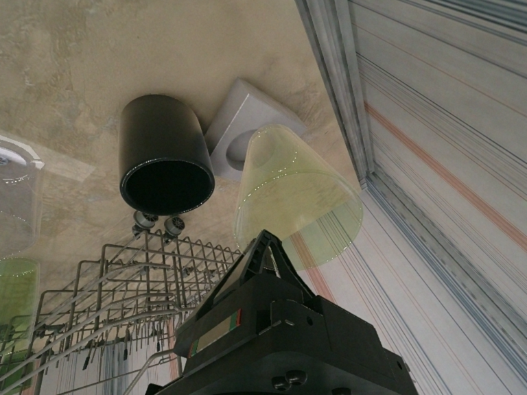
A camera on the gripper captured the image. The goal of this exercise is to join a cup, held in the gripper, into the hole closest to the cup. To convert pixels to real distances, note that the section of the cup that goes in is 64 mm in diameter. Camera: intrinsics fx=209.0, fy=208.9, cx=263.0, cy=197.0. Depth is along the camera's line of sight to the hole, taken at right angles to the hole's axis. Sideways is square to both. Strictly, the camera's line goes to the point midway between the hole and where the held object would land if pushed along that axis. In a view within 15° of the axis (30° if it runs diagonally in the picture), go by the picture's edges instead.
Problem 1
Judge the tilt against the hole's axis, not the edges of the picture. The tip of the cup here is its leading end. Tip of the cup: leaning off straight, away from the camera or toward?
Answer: Away
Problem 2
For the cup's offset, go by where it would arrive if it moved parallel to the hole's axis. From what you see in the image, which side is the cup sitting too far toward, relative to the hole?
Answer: The right
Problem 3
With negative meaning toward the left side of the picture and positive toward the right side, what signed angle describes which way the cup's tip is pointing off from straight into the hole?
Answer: +6°
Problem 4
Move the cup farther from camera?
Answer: Yes
